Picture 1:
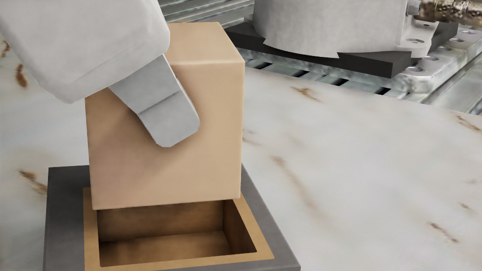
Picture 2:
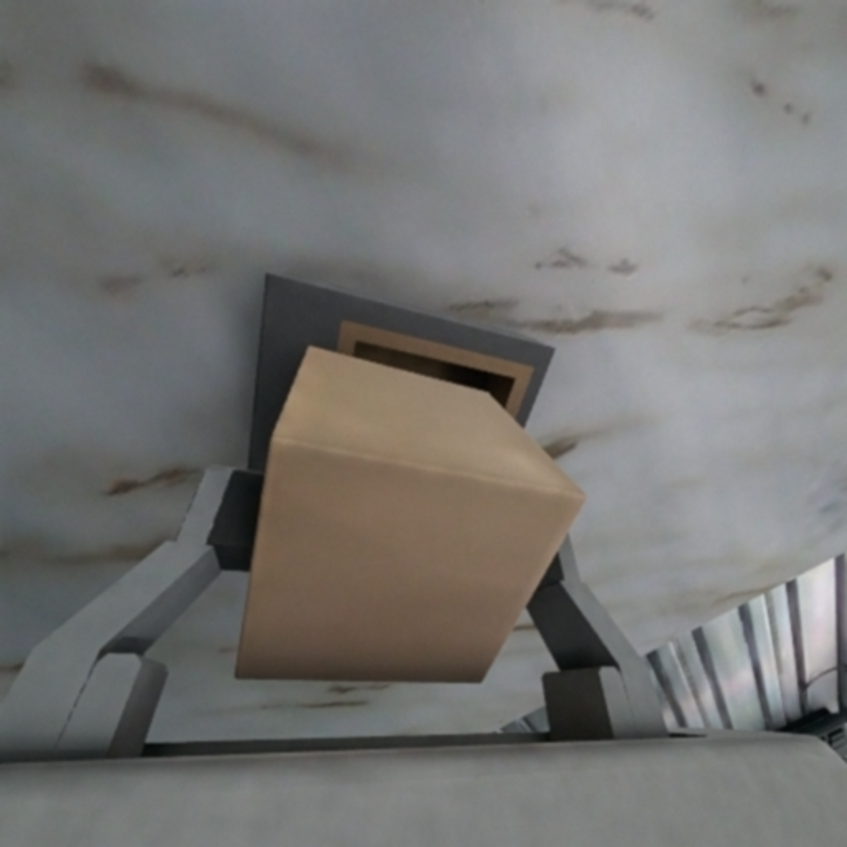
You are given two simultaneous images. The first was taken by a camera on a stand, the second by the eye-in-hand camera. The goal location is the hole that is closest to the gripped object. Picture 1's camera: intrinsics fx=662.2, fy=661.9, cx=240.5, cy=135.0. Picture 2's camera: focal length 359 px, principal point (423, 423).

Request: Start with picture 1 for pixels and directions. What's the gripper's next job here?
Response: Roll the gripped object 2° anticlockwise, as seen from its rear end. Shift the gripped object 3.6 mm to the right and 15.4 mm toward the viewer. Then push it straight in.
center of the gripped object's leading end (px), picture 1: (161, 171)
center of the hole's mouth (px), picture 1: (170, 219)
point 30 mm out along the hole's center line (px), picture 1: (170, 156)
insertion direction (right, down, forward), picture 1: [-0.04, 0.92, 0.38]
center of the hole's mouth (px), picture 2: (419, 434)
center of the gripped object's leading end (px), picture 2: (381, 449)
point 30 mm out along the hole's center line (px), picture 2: (432, 473)
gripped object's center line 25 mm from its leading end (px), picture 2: (386, 491)
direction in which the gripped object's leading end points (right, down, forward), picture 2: [-0.16, -0.42, 0.89]
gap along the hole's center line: 15.9 mm
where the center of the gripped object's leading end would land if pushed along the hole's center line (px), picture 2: (380, 431)
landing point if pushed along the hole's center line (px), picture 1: (161, 203)

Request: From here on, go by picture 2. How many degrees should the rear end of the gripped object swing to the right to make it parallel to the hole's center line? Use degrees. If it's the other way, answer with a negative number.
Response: 0

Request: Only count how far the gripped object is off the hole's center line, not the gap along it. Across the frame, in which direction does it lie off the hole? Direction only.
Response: left

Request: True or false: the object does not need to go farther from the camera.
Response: False
